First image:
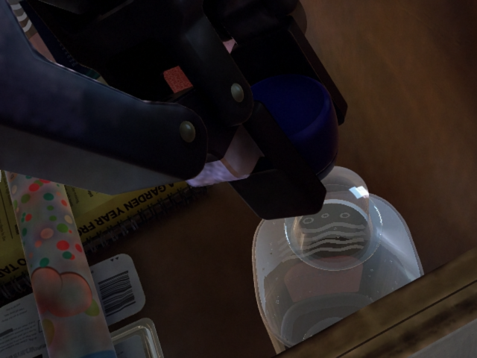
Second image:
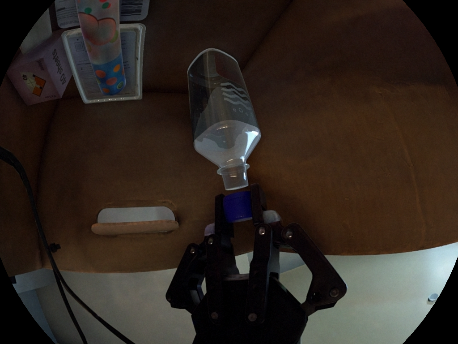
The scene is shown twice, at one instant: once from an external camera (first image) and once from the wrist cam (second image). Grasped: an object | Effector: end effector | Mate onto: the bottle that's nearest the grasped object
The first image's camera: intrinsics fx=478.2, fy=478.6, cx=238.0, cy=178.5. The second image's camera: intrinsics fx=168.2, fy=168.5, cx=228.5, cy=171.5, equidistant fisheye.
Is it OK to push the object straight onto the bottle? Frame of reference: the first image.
Not yet. Swing the object's rear end 5.5° right and 4.4° toward the camera, pivoting on its leading end. Move the object 11 mm right and 9 mm toward the camera. Then guide it straight on.
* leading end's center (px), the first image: [292, 157]
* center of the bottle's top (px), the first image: [331, 195]
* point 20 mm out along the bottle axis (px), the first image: [329, 156]
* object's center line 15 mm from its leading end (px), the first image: [282, 122]
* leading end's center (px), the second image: [238, 195]
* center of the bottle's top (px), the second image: [236, 187]
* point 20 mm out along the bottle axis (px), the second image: [240, 207]
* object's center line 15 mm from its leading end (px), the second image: [241, 212]
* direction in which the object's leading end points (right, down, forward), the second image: [-0.17, -0.91, 0.37]
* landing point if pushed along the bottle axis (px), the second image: [236, 185]
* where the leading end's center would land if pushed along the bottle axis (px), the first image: [294, 175]
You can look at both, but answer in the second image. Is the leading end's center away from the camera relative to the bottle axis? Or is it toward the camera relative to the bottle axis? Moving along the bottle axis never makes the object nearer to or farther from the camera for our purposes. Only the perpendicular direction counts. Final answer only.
toward
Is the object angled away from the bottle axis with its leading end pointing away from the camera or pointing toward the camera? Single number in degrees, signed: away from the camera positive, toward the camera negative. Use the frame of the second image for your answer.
7.0
